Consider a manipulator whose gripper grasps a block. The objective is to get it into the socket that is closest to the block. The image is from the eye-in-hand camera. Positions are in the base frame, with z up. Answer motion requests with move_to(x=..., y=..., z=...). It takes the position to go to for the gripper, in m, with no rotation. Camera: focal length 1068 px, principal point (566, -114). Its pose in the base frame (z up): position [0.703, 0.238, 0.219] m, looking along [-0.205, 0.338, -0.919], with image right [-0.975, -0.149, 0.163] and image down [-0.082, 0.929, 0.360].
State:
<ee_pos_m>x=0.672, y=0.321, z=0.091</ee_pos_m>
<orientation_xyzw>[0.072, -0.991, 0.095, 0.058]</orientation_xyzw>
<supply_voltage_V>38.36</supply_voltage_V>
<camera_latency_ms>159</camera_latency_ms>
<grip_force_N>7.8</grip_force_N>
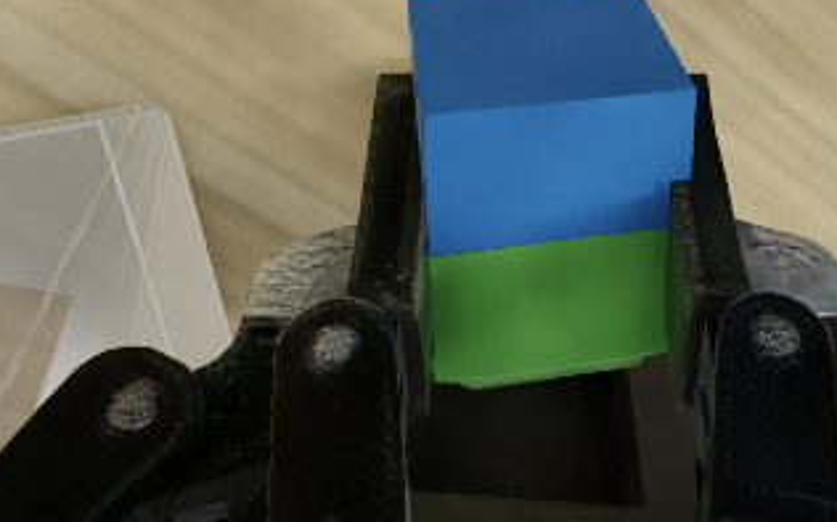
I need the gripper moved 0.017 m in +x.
move_to(x=0.689, y=0.321, z=0.091)
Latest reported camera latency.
159 ms
